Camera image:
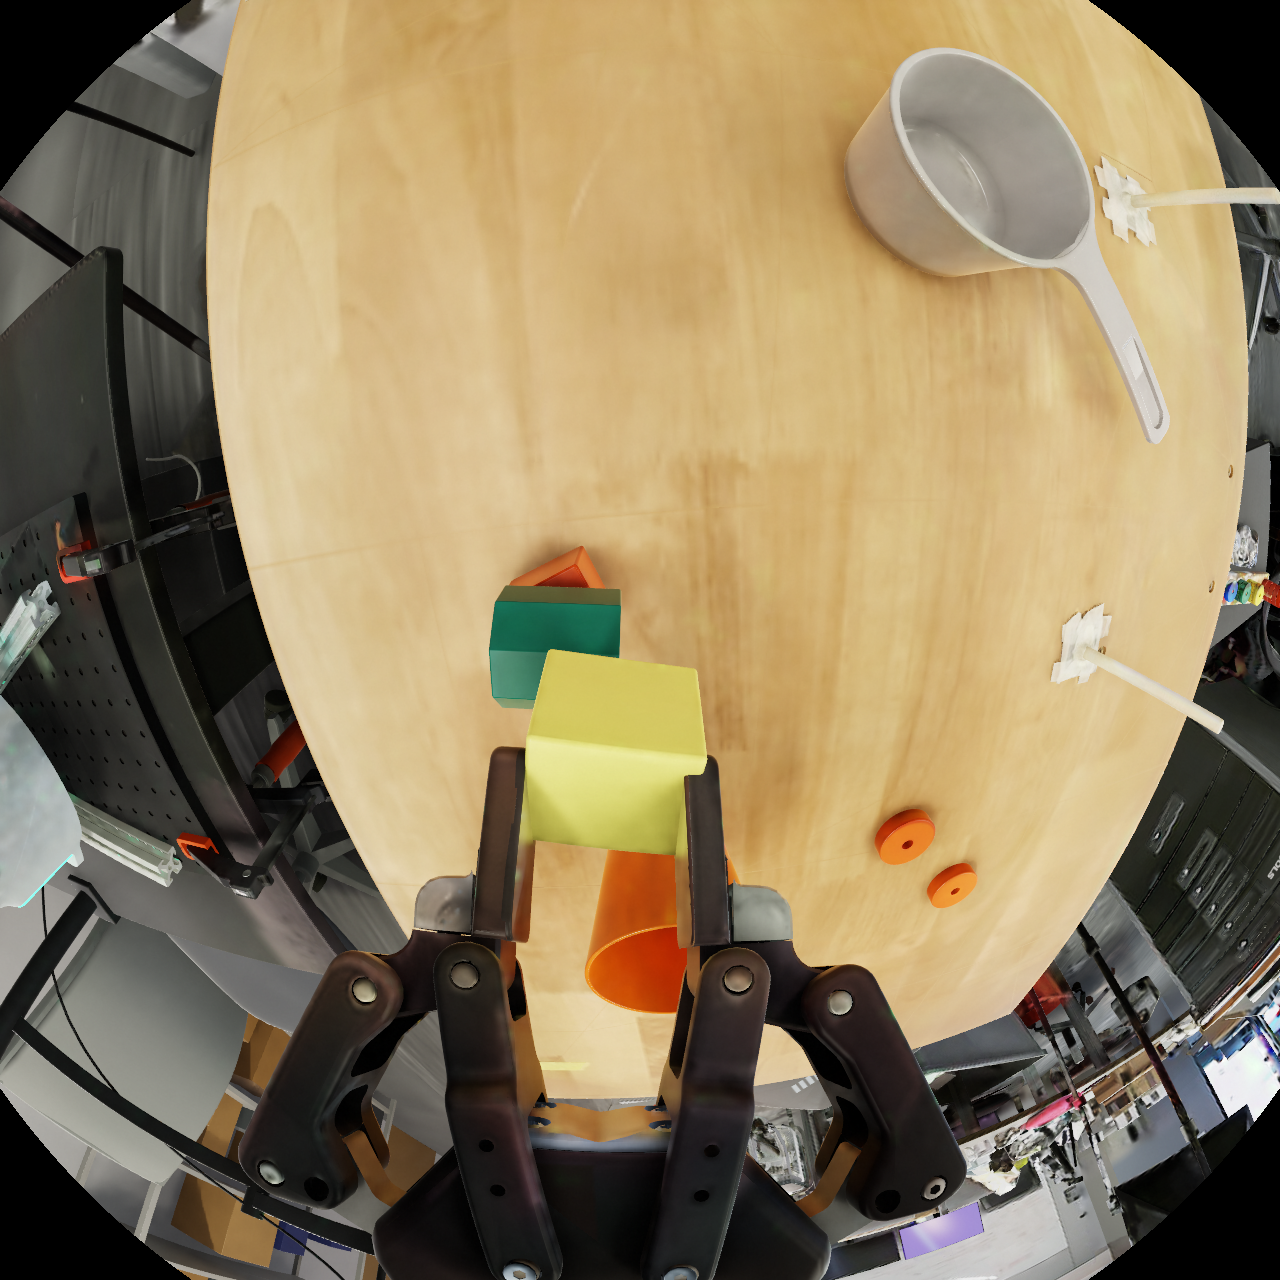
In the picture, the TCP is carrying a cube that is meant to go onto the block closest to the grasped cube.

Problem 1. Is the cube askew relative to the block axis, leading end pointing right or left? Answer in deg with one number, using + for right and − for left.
+0.4

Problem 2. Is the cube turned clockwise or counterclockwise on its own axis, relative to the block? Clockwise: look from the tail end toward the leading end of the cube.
Clockwise

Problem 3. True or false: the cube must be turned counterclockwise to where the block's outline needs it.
True

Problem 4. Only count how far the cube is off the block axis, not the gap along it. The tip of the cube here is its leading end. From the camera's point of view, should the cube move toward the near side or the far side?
Toward the far side.

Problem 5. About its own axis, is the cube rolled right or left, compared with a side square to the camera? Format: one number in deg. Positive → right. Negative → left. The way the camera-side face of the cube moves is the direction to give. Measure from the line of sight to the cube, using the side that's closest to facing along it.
+5.7

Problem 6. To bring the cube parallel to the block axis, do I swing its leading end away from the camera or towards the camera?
Away

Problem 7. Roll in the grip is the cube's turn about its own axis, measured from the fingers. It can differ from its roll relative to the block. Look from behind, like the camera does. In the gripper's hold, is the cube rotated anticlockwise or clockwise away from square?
It's rotated clockwise by 6.6 degrees.

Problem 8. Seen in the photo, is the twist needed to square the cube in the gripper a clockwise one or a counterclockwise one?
It's a counterclockwise twist.
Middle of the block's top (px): [553, 677]
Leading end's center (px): [614, 712]
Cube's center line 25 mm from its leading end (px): [611, 780]
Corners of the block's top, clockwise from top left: [488, 647], [620, 654], [617, 705], [491, 699]
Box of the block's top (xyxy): [488, 647, 620, 705]
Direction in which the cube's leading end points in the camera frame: [-0.02, -0.43, 0.90]
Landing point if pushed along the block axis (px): [615, 660]
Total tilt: 1.9°
